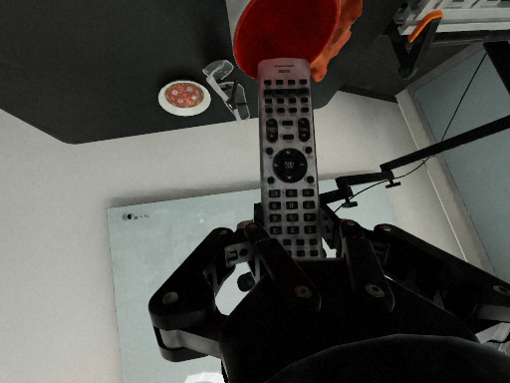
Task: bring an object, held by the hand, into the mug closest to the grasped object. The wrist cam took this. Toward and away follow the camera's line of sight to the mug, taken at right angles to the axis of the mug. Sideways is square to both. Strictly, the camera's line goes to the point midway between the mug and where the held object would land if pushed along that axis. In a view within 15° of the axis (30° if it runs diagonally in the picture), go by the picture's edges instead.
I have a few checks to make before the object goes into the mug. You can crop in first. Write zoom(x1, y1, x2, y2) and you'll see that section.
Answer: zoom(150, 0, 430, 280)
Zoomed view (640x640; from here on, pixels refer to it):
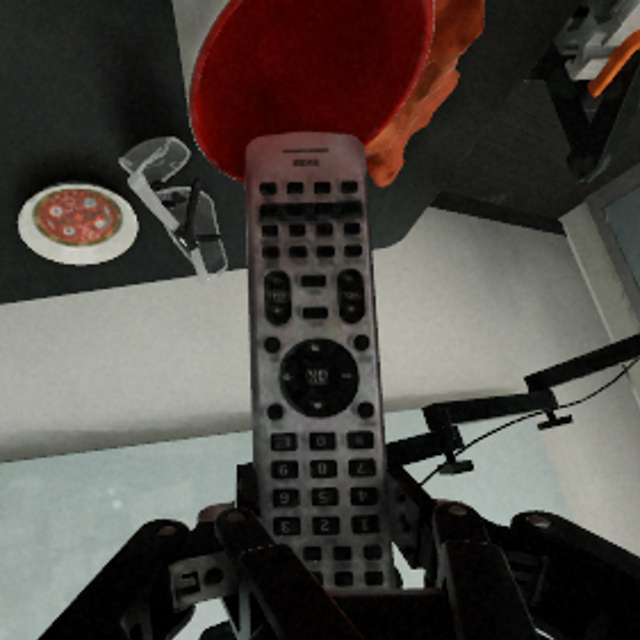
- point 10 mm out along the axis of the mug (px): (315, 116)
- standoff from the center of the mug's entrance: 3 mm
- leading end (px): (301, 143)
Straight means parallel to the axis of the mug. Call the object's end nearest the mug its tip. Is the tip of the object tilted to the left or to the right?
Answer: The tip is tilted to the right.
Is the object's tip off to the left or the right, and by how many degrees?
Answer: The right, 12.0°
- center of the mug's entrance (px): (308, 94)
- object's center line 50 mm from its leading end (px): (306, 257)
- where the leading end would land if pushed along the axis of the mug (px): (299, 137)
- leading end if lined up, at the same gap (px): (310, 100)
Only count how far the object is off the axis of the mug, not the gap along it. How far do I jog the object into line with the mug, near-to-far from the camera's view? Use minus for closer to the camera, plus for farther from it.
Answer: -17 mm
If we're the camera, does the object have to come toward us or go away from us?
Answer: toward us
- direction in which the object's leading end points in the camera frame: [-0.03, -0.99, 0.13]
